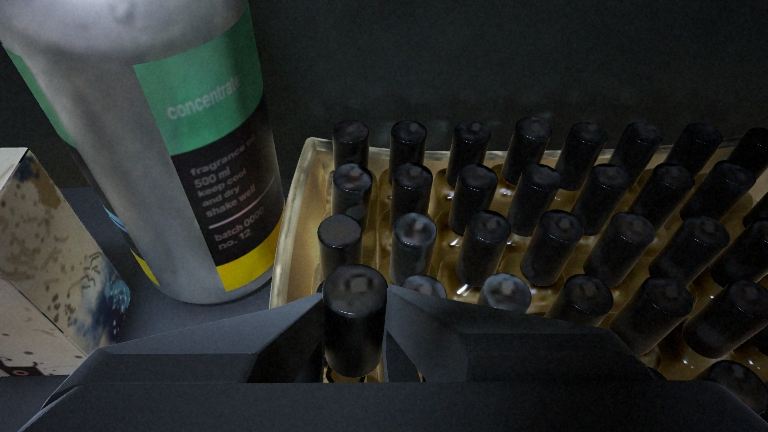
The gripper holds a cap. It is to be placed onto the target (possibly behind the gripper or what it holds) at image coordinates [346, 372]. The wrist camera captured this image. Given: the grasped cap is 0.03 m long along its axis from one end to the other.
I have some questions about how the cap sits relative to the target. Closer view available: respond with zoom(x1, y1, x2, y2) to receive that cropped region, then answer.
zoom(270, 260, 440, 430)
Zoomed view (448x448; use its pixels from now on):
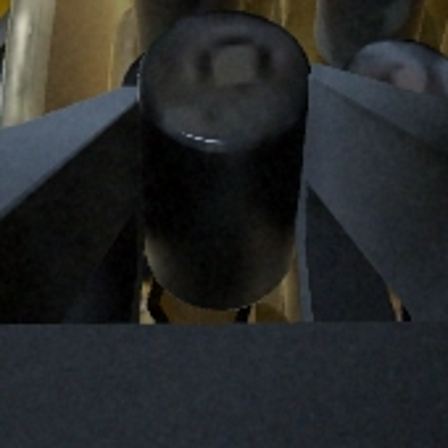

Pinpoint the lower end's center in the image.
[221, 244]

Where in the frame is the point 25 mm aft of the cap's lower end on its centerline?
[225, 102]

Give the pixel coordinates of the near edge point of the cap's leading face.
[224, 315]

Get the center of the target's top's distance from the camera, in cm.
14.1 cm

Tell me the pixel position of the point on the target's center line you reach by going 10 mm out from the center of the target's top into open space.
[198, 258]

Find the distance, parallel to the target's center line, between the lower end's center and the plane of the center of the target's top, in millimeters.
6.6 mm

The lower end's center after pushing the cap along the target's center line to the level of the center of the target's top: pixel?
[221, 270]

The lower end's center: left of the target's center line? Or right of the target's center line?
right

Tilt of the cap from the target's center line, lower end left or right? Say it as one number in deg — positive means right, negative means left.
-2

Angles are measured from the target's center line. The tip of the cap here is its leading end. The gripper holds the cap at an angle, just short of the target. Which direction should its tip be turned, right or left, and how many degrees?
Right, 2 degrees

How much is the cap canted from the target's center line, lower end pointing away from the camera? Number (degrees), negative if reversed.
-6

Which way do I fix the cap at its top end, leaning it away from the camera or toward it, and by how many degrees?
Toward the camera, 6°

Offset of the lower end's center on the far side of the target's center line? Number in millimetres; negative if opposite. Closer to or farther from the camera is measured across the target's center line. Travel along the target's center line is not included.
2.8

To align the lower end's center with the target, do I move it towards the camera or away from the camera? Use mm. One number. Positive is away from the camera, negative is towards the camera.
-2.8

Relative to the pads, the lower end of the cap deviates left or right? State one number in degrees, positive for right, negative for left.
0

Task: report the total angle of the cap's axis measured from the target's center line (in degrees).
6 deg
